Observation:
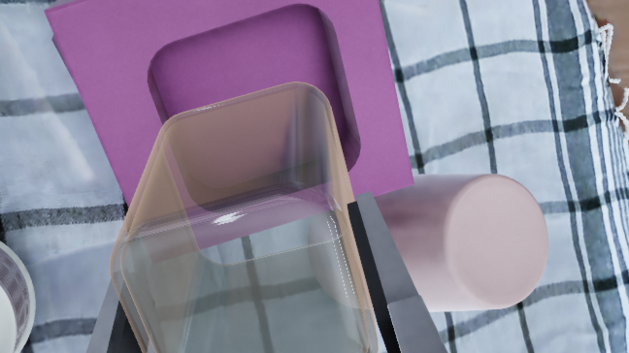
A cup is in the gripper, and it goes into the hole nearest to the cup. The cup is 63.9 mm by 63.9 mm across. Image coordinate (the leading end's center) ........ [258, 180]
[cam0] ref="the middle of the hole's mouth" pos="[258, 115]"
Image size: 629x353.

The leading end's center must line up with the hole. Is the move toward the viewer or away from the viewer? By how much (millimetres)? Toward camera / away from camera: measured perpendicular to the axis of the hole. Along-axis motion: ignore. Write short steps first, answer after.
Leading end at [258, 180], hole at [258, 115]
Gap along the axis ≈ 12.3 mm
Pushed straight in, it lands at [255, 167]
Its miss has a component of 49.7 px away from the viewer
Scale that way ≈ 2.5 px/mm
Offset = 49.7 / 2.5 = 19.9 mm
Answer: Toward, 19.9 mm
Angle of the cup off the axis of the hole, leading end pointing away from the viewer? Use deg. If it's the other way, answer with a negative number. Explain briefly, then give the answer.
Leading end at [258, 180]
50 mm back along its center line: [253, 239]
If it were straight, that would be at [275, 246]
The difference has a component of 11.6 px toward the viewer
At about 2.96 px/mm, that's 11.6 / 2.96 = 3.9 mm
Its rear end leans asin(3.9 / 50) = 4° that way, so its leading end points away from the viewer
Answer: 4
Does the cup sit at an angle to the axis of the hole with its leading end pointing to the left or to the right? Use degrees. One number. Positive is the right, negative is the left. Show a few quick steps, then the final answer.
Leading end at [258, 180]
50 mm back along its center line: [253, 239]
If it were straight, that would be at [275, 246]
The difference has a component of 19.3 px to the left
At about 3.39 px/mm, that's 19.3 / 3.39 = 5.7 mm
Its rear end leans asin(5.7 / 50) = 7° that way, so its leading end points to the right
Answer: 7
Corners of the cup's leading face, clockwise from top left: [147, 121], [322, 72], [363, 235], [203, 274]
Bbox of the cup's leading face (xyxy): [147, 72, 363, 274]
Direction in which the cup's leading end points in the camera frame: [0.02, -0.39, 0.92]
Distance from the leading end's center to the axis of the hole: 20.9 mm
